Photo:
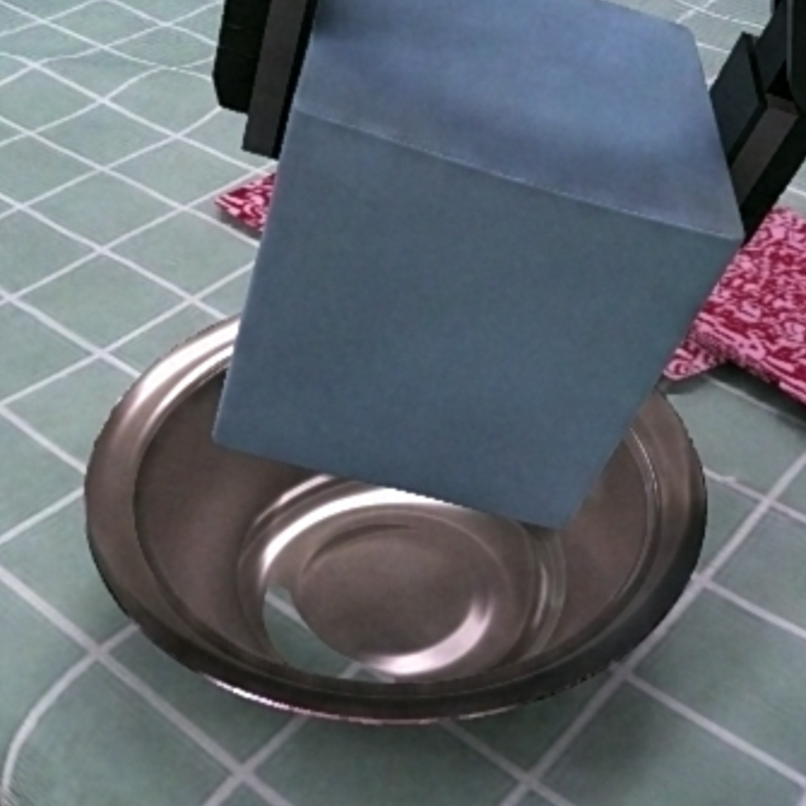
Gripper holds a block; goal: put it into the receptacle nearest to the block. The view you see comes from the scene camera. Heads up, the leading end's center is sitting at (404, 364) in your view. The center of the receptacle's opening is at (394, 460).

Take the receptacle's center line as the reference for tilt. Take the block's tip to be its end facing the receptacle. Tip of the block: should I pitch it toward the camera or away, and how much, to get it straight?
Toward, 4°
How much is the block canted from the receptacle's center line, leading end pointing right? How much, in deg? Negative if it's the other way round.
-16
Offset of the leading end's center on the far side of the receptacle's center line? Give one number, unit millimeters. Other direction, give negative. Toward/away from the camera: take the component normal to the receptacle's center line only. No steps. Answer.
1
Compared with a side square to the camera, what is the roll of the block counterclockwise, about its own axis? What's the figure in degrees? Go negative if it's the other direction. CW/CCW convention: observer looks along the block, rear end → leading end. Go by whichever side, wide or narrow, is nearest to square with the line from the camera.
10
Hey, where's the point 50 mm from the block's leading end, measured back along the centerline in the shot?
(485, 156)
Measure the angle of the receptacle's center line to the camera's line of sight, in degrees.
47°
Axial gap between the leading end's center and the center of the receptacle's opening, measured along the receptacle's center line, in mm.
26 mm
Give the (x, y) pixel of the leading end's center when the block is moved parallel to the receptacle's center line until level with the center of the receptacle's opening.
(403, 459)
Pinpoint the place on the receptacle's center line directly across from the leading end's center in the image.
(395, 366)
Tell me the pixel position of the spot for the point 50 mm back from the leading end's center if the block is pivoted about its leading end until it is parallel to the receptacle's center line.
(408, 136)
